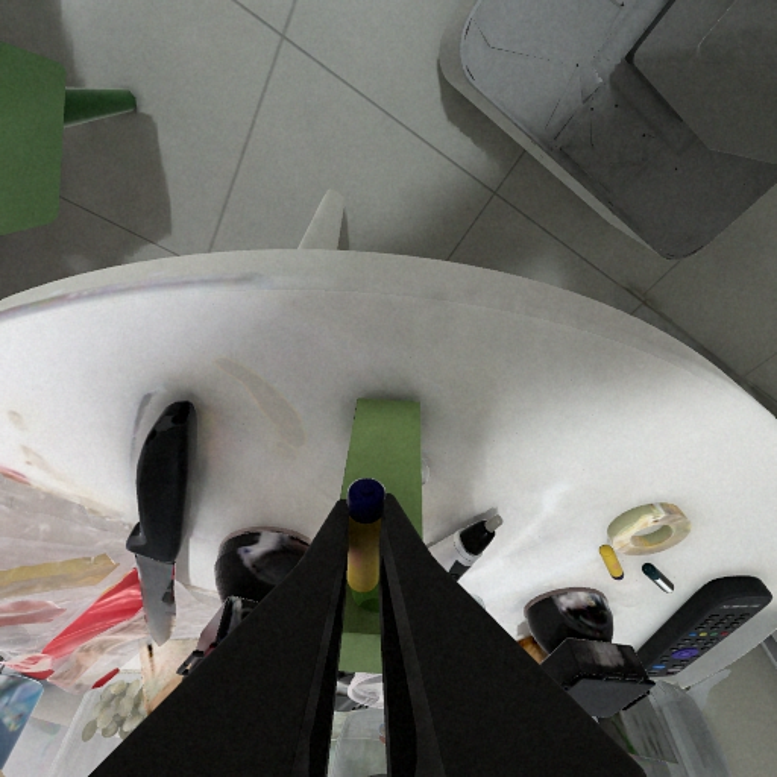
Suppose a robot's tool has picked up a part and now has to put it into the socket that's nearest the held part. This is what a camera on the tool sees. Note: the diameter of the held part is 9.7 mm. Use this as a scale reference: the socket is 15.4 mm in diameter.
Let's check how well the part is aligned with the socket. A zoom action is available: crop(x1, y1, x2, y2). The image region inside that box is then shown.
crop(280, 460, 450, 630)
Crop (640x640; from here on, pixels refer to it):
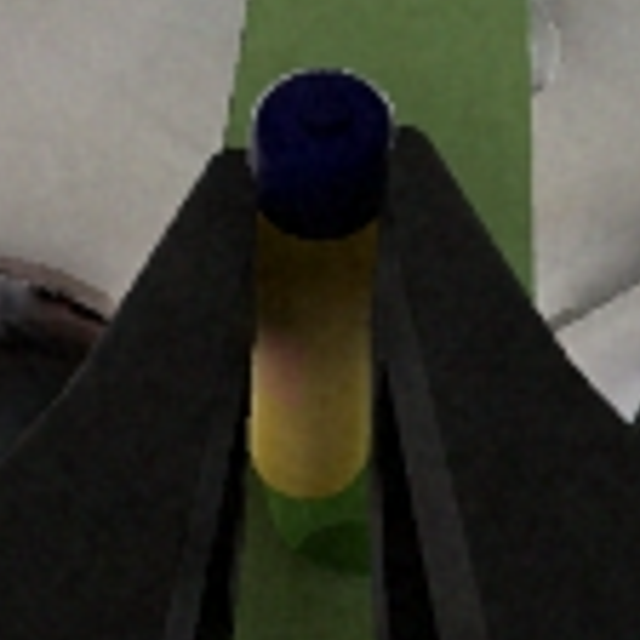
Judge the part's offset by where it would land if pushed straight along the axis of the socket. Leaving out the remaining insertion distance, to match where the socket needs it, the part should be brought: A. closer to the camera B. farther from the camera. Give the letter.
A
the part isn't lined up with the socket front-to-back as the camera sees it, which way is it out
back, away from the camera
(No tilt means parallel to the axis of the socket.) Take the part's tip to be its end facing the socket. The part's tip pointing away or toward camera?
toward
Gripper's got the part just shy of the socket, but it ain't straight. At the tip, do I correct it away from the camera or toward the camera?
Away
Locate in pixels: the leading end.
x=309, y=444
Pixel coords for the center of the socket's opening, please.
x=358, y=478
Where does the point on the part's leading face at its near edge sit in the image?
x=307, y=503
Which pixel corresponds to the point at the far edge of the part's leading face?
x=311, y=389
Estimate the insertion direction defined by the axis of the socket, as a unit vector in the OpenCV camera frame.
[-0.04, 0.79, 0.62]
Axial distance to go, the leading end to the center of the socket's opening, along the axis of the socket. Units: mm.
4.1 mm
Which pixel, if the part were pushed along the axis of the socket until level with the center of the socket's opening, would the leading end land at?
x=309, y=468
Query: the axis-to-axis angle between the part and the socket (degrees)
3.0°
